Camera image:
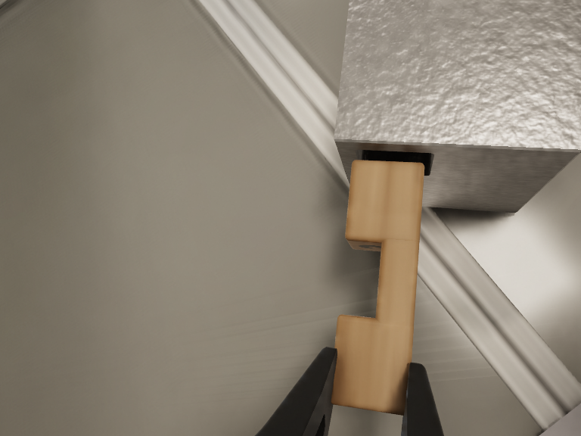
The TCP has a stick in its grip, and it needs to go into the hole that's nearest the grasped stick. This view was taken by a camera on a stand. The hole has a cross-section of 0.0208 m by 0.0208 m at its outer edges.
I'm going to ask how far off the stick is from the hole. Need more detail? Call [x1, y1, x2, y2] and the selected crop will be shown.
[240, 80, 580, 420]
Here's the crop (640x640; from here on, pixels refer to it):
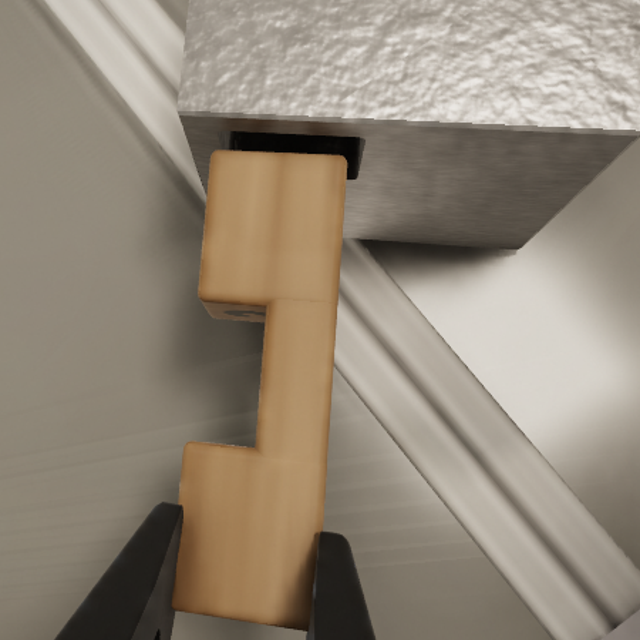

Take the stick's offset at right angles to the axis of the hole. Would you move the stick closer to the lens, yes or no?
No

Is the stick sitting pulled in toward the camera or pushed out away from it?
Pulled in toward the camera, 4 mm.

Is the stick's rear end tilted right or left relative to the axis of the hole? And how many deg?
Right, 1°

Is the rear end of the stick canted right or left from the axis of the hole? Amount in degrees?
Right, 1°

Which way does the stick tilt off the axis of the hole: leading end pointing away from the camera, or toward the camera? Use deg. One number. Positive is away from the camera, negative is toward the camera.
0
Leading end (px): x=279, y=169
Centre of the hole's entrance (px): x=290, y=156
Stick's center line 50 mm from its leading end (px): x=251, y=519
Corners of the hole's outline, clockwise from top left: x=216, y=130, x=366, y=137, x=357, y=180, x=227, y=172
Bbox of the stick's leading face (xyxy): [210, 147, 348, 190]
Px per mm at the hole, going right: 6.7
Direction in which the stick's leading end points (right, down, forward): [0.11, -0.98, 0.18]
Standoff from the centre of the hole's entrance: 4 mm
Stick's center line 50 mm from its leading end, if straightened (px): x=248, y=519
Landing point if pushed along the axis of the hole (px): x=281, y=146
